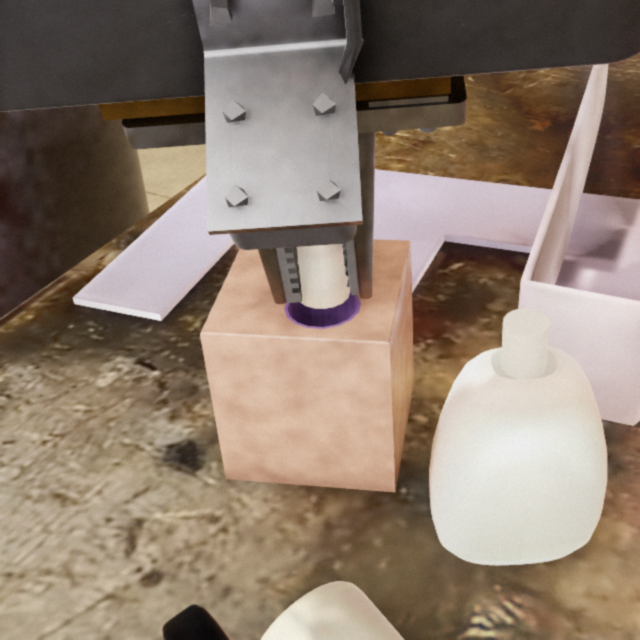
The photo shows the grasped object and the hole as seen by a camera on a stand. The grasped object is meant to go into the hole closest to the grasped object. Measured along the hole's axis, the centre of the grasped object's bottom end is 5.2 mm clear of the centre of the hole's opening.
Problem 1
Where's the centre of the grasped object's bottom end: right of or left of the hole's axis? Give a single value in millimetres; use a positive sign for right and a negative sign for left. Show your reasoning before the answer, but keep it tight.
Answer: Lower end at (323, 294), hole at (322, 306)
Gap along the axis ≈ 5.2 mm
Pushed straight in, it lands at (324, 309)
Its miss has a component of 2.0 px right
Scale that way ≈ 3.64 px/mm
Offset = 2.0 / 3.64 = 0.5 mm
Answer: +0.5
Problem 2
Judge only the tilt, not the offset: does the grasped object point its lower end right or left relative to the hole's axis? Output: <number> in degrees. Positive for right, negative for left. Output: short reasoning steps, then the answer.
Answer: Lower end at (323, 294)
10 mm back along its center line: (320, 262)
If it were straight, that would be at (320, 263)
The difference has a component of 0.1 px left
At about 3.77 px/mm, that's 0.1 / 3.77 = 0.0 mm
Its tail end leans asin(0.0 / 10) = 0° that way
Answer: 0
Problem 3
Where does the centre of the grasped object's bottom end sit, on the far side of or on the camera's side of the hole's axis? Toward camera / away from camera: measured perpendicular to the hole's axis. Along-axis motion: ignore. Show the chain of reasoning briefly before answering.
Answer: Lower end at (323, 294), hole at (322, 306)
Gap along the axis ≈ 5.2 mm
Pushed straight in, it lands at (324, 309)
Its miss has a component of 3.9 px towards the camera
Scale that way ≈ 2.09 px/mm
Offset = 3.9 / 2.09 = 1.9 mm
Answer: Camera's side
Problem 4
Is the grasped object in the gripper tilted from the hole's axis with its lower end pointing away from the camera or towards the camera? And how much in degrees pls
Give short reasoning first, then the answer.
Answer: Lower end at (323, 294)
10 mm back along its center line: (320, 262)
If it were straight, that would be at (320, 263)
The difference has a component of 0.2 px away from the camera
At about 2.02 px/mm, that's 0.2 / 2.02 = 0.1 mm
Its tail end leans asin(0.1 / 10) = 1° that way, so its lower end points towards the camera
Answer: Towards, 1°
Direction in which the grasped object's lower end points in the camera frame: [0.08, 0.82, 0.57]
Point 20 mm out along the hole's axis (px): (317, 244)
